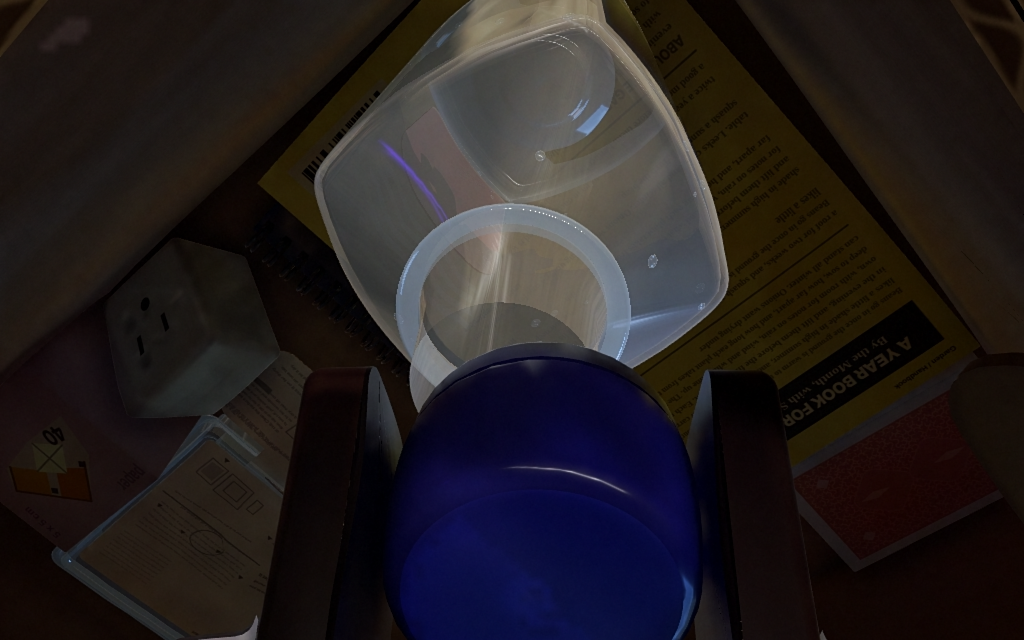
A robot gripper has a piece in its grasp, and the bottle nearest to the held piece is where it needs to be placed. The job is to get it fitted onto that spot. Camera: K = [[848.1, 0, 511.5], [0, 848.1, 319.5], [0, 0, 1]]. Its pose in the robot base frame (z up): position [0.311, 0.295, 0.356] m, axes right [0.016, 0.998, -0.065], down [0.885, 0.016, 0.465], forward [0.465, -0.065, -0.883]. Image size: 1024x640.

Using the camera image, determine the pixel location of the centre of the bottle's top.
(502, 386)
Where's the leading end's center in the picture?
(545, 455)
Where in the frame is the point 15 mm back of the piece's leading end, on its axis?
(542, 547)
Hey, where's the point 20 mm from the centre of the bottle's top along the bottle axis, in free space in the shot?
(487, 492)
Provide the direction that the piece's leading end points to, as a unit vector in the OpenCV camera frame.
[0.05, -0.45, 0.89]
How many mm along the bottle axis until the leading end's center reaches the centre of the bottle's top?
10.1 mm
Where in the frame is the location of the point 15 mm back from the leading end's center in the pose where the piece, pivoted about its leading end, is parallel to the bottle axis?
(540, 548)
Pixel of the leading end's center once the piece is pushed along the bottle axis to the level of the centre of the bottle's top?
(547, 405)
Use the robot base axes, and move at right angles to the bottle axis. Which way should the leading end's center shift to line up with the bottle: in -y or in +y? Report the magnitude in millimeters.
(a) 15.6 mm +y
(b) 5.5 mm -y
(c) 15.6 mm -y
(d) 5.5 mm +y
b
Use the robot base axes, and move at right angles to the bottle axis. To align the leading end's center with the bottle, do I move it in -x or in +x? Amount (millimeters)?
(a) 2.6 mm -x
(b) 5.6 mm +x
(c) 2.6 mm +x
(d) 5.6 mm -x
a
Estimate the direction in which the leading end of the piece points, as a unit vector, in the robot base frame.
[0.01, -0.01, -1.00]
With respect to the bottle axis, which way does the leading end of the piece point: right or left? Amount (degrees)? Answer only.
1° left
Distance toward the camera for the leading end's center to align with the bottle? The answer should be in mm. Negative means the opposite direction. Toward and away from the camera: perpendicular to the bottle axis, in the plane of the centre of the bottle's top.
2.1
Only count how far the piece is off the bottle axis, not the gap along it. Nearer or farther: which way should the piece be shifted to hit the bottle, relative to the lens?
Nearer
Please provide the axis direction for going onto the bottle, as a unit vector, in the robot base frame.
[0.00, 0.00, -1.00]
